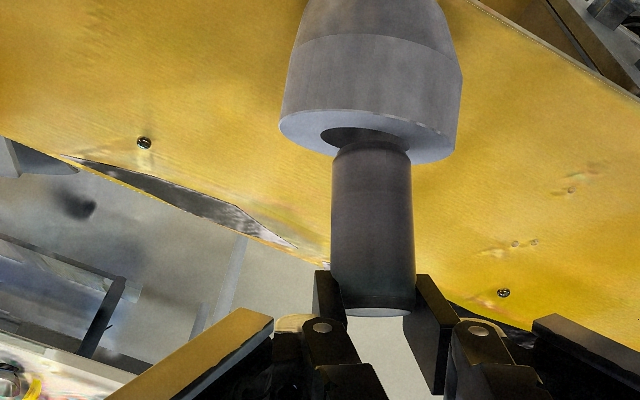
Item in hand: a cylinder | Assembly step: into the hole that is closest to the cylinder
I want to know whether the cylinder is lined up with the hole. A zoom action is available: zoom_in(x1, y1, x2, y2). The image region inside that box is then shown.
zoom_in(260, 90, 530, 360)
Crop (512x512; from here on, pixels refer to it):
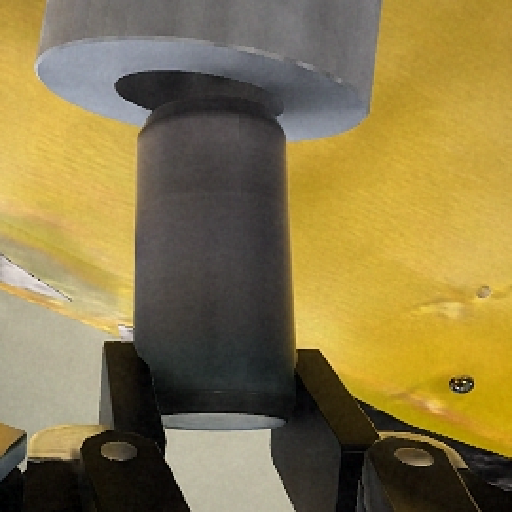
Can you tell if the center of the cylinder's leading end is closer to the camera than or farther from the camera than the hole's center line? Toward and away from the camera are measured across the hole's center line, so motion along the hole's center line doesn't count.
Closer
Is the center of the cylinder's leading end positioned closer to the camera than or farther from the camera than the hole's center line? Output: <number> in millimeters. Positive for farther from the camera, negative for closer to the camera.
-2
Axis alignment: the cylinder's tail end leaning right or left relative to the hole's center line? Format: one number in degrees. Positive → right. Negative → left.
8
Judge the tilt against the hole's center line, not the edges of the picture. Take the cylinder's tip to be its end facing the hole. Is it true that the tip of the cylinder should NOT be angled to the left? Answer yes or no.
yes
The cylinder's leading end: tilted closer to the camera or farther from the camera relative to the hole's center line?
Farther
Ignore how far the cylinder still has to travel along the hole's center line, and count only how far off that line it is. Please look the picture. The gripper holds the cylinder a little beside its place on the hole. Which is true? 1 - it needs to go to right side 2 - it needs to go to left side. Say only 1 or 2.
2
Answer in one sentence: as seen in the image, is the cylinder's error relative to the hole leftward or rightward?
Its error is rightward.
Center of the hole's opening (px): (198, 98)
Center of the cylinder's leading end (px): (210, 123)
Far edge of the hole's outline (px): (195, 120)
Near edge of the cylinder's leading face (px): (213, 93)
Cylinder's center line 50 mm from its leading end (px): (214, 397)
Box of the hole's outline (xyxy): [114, 70, 284, 122]
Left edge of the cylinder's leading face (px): (142, 123)
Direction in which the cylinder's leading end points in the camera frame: [0.02, -0.94, 0.33]
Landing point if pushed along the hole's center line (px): (214, 97)
